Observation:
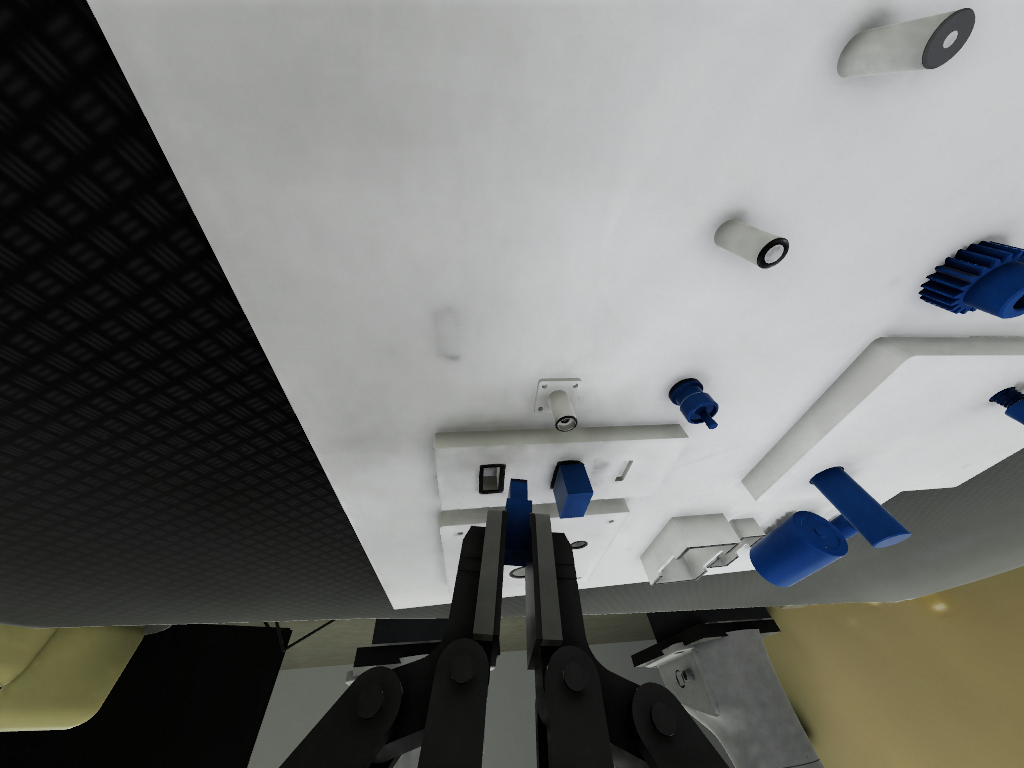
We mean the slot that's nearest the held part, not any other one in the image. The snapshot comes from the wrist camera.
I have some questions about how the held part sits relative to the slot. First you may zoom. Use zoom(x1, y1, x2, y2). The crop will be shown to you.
zoom(440, 380, 680, 620)
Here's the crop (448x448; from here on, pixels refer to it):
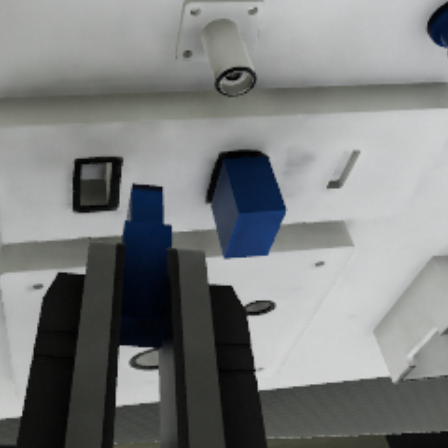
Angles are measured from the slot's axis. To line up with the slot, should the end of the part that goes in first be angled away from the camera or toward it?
toward
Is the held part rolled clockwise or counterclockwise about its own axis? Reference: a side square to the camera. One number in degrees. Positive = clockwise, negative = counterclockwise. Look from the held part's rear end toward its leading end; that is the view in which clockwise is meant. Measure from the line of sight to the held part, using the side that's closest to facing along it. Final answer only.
6
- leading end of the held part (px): [142, 212]
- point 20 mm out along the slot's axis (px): [101, 263]
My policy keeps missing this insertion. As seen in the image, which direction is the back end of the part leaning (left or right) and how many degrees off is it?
Left, 8 degrees
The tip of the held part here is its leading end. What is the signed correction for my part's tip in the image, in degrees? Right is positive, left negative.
-8°
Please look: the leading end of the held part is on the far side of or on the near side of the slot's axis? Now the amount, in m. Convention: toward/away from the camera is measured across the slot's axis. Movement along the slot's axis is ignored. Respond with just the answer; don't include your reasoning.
near side, 0.0135 m
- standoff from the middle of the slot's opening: 0.0168 m
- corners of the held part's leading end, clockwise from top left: [132, 183], [163, 186], [151, 240], [123, 237]
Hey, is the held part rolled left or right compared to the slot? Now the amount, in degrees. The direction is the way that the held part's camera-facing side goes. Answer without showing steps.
right, 2°
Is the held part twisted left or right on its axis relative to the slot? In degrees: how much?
right, 2°
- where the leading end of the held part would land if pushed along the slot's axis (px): [133, 149]
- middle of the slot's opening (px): [95, 186]
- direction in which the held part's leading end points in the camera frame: [0.02, -0.55, 0.84]
